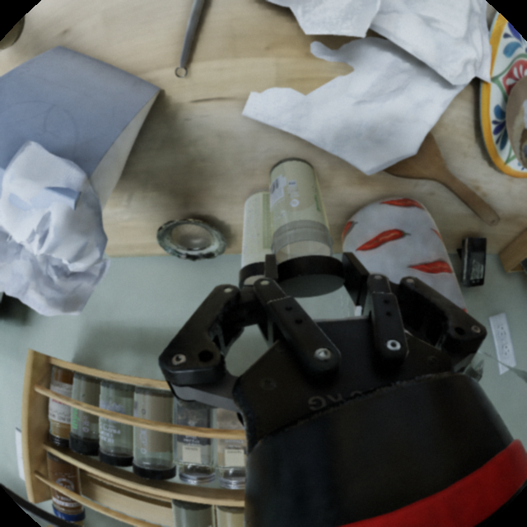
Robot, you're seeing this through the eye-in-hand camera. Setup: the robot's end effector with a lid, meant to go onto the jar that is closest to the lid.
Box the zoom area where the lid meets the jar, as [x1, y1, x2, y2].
[230, 190, 370, 330]
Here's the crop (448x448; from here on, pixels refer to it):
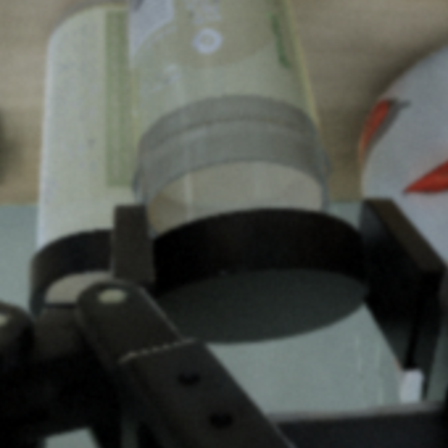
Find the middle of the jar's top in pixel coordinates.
(236, 213)
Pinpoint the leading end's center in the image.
(249, 258)
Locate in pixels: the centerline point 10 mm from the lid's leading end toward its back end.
(253, 300)
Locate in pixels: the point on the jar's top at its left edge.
(139, 224)
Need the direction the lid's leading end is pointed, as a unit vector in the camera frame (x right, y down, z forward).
[-0.03, -0.91, 0.42]
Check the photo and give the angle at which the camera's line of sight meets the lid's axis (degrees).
68
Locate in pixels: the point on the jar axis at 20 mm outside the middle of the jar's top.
(244, 288)
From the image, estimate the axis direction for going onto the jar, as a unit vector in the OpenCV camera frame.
[-0.01, -0.87, 0.50]
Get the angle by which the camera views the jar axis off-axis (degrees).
59
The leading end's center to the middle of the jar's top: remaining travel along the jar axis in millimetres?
14.7 mm
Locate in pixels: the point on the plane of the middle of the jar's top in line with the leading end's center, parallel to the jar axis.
(242, 203)
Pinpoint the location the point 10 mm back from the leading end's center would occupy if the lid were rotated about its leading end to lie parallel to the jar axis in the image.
(253, 298)
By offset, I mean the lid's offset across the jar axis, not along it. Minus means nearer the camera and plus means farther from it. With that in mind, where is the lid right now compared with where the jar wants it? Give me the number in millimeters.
-4.0 mm
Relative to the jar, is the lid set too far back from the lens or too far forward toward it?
Too far forward toward the lens, 4.0 mm.
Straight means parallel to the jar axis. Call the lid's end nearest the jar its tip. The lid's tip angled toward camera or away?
toward
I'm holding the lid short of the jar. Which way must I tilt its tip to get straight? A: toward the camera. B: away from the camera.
B
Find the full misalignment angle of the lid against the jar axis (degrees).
5
